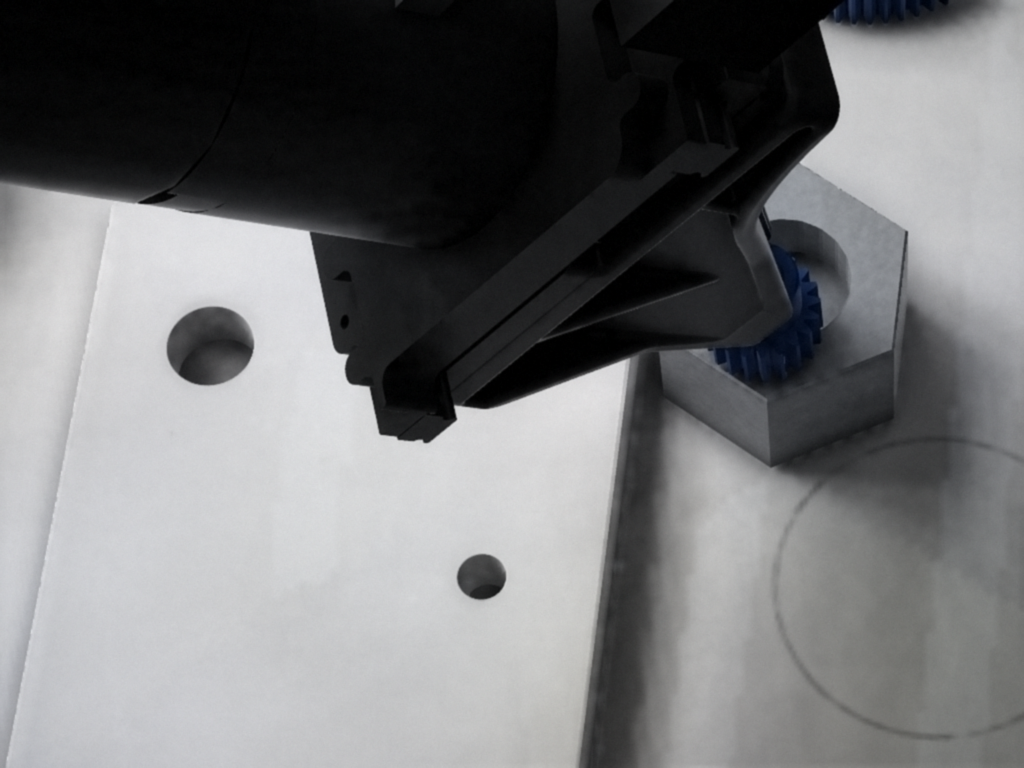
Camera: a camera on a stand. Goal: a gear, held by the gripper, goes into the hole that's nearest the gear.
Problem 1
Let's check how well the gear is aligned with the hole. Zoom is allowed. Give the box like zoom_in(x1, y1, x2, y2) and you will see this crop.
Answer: zoom_in(590, 180, 970, 560)
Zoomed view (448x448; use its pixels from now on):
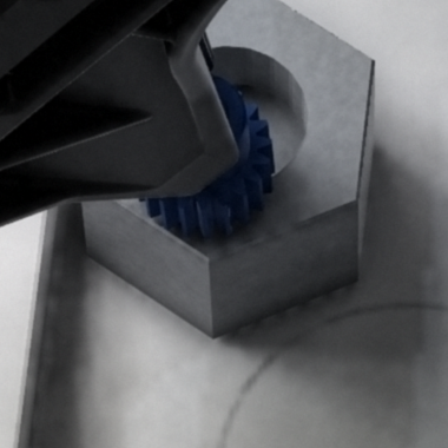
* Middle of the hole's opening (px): [227, 117]
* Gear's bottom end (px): [204, 175]
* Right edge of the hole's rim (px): [308, 112]
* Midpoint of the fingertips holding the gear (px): [204, 119]
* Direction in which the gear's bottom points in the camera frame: [0.11, 0.42, 0.90]
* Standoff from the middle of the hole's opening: 1.9 mm
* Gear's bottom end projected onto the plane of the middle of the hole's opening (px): [204, 181]
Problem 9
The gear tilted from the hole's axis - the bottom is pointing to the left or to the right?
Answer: Right
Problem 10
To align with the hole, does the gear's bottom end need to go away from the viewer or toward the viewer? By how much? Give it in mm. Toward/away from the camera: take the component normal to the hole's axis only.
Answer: 11.2 mm away
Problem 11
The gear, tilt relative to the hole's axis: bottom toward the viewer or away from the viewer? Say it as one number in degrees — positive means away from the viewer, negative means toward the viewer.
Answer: 1
